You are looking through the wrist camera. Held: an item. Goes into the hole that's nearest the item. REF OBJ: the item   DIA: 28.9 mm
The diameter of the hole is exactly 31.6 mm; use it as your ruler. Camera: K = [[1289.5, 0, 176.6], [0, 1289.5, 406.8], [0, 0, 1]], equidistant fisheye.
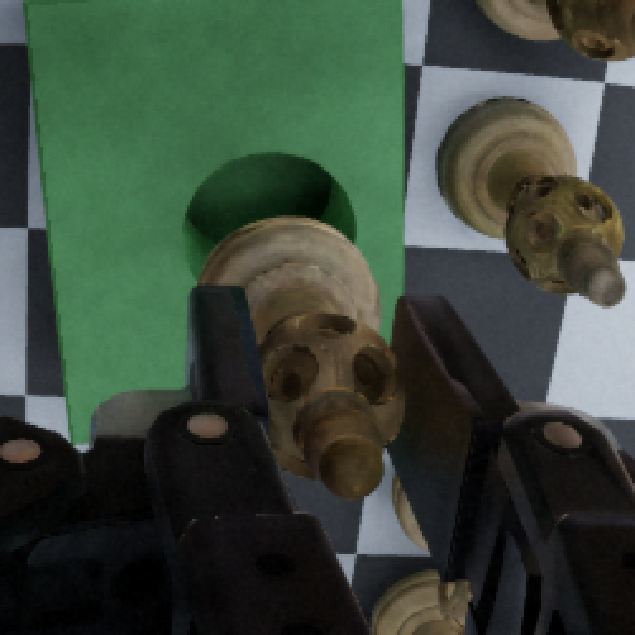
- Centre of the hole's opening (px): (269, 235)
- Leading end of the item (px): (283, 301)
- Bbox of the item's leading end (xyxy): [194, 214, 372, 384]
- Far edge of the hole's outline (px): (289, 313)
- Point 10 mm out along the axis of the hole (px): (274, 255)
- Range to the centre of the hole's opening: 23.4 cm
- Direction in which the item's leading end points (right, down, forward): [-0.03, -0.36, 0.93]
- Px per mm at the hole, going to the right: 5.5
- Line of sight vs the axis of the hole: 21°
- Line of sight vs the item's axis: 18°
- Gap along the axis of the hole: 30.7 mm
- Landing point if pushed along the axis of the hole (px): (266, 235)
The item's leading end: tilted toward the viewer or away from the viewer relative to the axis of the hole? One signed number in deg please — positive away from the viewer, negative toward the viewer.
6
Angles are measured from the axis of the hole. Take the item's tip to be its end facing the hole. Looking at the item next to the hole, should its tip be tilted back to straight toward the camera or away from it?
Its tip should be tilted back toward the camera.
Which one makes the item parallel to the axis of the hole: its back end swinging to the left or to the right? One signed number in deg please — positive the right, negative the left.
-2
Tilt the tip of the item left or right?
Right
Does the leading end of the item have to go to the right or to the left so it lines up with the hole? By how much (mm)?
Right, 0.5 mm
